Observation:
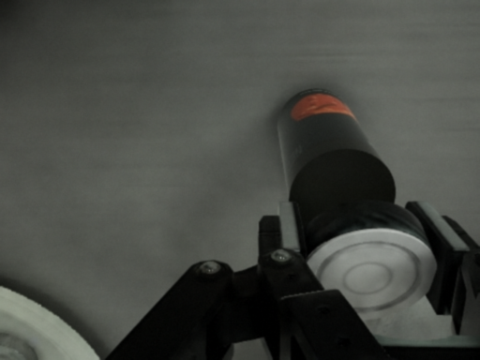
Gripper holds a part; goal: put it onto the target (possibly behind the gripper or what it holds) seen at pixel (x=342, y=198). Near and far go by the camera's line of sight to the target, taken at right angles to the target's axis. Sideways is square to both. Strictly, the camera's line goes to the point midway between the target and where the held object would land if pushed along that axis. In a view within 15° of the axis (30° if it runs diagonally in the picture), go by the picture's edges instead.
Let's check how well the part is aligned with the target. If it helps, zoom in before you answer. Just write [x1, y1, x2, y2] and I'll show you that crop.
[240, 110, 460, 330]
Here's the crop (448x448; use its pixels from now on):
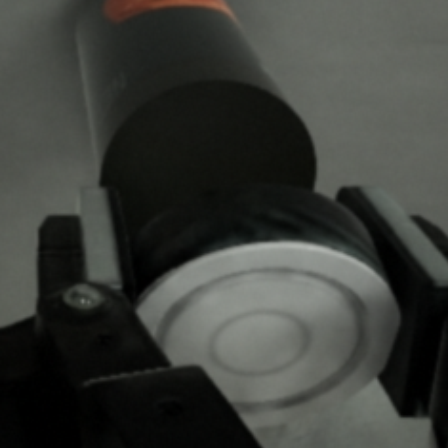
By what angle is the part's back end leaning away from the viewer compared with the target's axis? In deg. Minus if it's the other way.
11
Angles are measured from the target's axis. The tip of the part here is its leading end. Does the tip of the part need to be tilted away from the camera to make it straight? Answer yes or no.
yes
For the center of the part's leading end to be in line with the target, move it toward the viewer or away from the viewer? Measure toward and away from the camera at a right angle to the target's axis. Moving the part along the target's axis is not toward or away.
Toward
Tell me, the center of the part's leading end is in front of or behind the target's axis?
Behind
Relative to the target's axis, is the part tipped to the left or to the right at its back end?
Left
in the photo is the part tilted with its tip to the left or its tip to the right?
right
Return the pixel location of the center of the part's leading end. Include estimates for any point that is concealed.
(243, 281)
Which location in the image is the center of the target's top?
(207, 180)
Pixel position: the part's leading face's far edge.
(274, 358)
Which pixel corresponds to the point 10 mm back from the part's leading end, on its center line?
(255, 329)
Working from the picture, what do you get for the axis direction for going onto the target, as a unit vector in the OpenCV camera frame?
[0.02, -0.43, 0.90]
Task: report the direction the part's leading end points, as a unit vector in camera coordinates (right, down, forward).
[0.02, -0.61, 0.79]
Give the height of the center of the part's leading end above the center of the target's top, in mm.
31.0
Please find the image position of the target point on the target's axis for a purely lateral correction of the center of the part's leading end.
(242, 272)
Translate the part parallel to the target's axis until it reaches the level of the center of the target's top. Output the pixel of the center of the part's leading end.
(208, 187)
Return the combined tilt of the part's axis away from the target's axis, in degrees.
12
